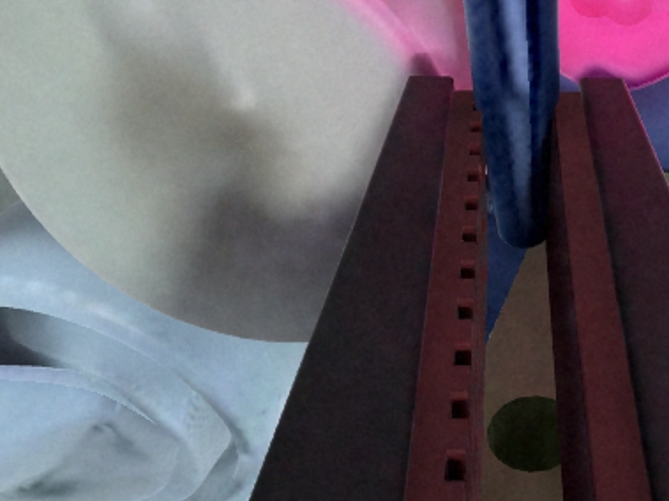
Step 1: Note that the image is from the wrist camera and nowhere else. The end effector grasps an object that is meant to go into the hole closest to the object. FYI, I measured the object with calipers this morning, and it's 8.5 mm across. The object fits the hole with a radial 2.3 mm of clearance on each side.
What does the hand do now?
Tilt the object's rear end 8° away from the camera, pivoting on its leading end. Move the object 4.4 mm towards the camera. Then push it straight in.
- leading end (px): (524, 234)
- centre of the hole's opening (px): (533, 432)
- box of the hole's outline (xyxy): [487, 396, 579, 471]
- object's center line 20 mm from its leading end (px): (516, 95)
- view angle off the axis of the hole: 37°
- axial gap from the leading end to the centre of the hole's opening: 32.4 mm
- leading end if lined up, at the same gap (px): (529, 258)
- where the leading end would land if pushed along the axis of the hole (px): (529, 407)
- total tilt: 8°
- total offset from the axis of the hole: 4.5 mm
